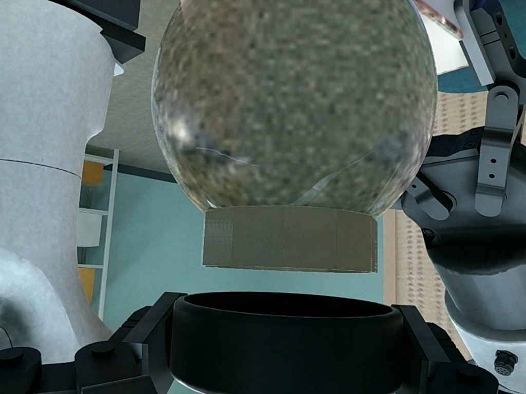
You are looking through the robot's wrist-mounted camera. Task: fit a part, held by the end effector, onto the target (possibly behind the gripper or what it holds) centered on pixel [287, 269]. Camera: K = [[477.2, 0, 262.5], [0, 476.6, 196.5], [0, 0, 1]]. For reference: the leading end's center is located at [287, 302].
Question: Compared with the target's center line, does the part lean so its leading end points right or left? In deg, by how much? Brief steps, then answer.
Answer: Leading end at [287, 302]
20 mm back along its center line: [284, 372]
If it were straight, that would be at [284, 373]
The difference has a component of 0.6 px left
At about 3.47 px/mm, that's 0.6 / 3.47 = 0.2 mm
Its back end leans asin(0.2 / 20) = 1° that way, so its leading end points right
Final answer: right, 1°

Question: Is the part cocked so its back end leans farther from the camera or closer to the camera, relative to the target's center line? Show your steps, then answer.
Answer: If it were straight, the part would be seen about 92° from end-on
It's seen about 96° from end-on
Its back end leans 96 - 92 = 4° farther from the camera, so its leading end points closer to the camera
Final answer: farther

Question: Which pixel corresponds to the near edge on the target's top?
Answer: [287, 267]

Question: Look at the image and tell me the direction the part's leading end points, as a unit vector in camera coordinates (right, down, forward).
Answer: [0.05, -0.99, 0.11]

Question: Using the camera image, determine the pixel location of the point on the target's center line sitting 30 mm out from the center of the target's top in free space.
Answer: [284, 363]

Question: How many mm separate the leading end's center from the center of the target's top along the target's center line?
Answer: 9.7 mm

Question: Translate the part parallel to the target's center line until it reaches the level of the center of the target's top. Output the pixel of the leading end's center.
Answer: [288, 268]
